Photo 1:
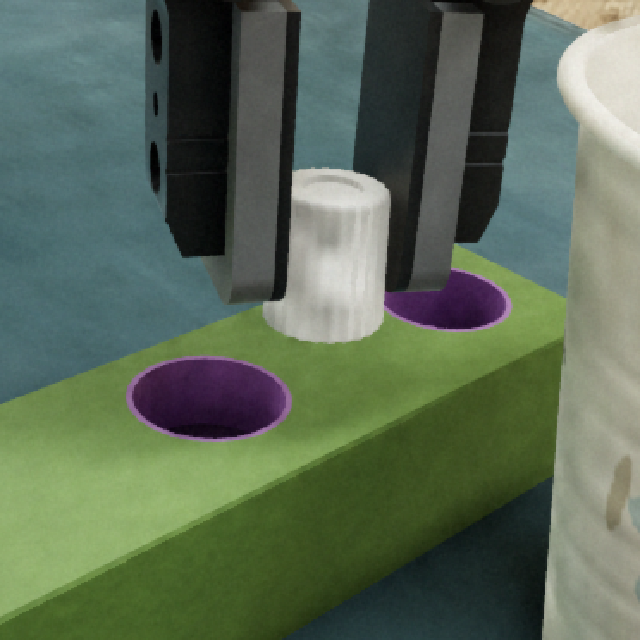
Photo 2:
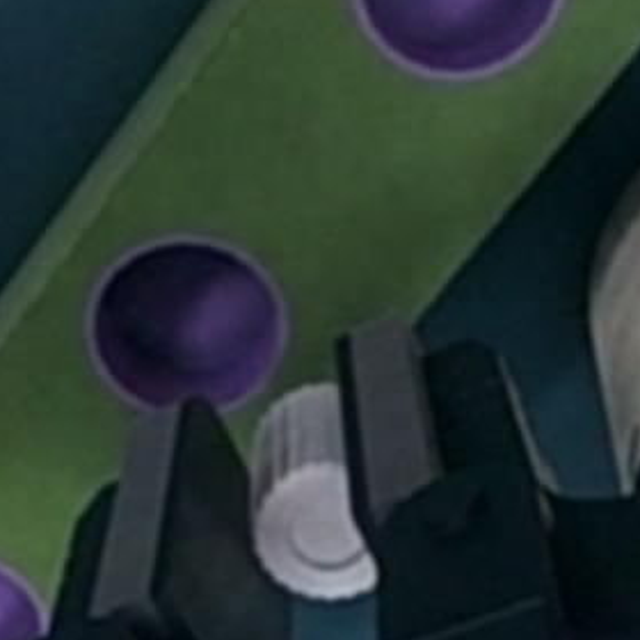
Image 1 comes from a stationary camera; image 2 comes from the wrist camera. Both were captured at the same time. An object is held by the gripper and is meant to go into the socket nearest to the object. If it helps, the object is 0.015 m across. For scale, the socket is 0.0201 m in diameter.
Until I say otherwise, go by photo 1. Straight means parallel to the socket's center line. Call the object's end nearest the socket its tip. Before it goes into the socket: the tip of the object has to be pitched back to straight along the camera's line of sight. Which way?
Away from the lens

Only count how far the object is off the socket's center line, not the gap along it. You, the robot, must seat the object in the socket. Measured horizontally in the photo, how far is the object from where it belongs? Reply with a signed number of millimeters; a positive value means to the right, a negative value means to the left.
+13.5 mm

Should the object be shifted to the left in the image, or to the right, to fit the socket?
It should be shifted to the left.

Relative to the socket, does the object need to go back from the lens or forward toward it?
Back from the lens, 7.6 mm.

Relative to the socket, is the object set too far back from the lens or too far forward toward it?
Too far forward toward the lens, 7.6 mm.
